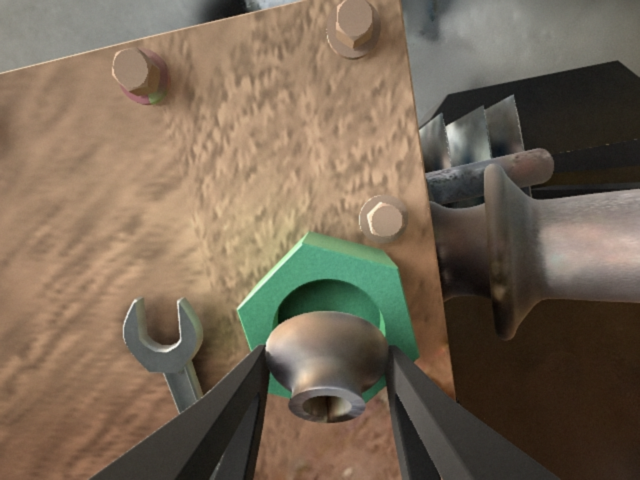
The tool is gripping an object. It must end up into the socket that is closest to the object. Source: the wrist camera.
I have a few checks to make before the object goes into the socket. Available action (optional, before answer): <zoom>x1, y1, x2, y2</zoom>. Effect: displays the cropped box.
<zoom>220, 210, 440, 430</zoom>
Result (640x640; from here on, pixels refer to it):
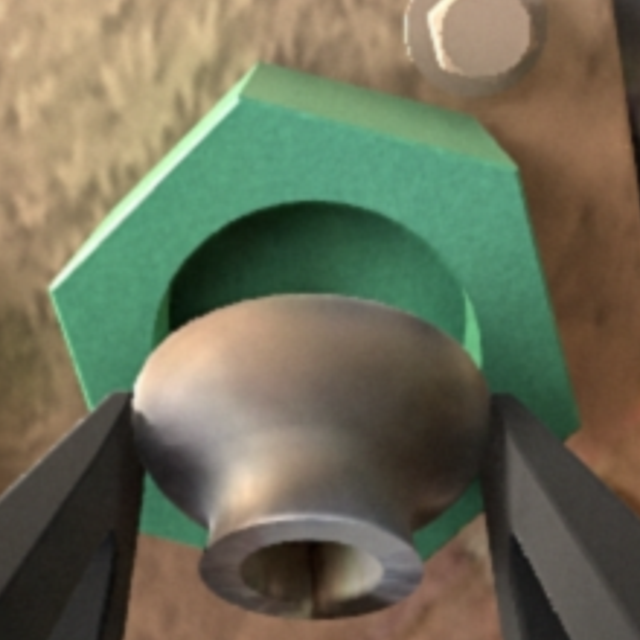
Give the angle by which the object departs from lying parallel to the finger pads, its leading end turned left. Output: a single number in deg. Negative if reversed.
0
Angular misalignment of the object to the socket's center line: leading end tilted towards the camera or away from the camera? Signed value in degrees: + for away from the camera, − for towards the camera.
-28
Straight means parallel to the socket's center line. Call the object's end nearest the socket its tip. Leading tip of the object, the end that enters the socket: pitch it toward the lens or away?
Away
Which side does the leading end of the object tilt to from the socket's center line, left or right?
left
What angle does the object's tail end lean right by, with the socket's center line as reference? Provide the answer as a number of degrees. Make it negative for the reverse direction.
2
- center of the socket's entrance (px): [314, 359]
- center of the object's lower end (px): [311, 397]
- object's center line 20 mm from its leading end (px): [310, 569]
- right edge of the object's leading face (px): [483, 400]
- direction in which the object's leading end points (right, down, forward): [0.02, -0.60, 0.80]
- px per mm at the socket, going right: 7.4
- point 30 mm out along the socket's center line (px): [310, 501]
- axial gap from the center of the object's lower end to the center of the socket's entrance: 10.9 mm
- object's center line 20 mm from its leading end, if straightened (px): [306, 501]
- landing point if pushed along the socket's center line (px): [312, 355]
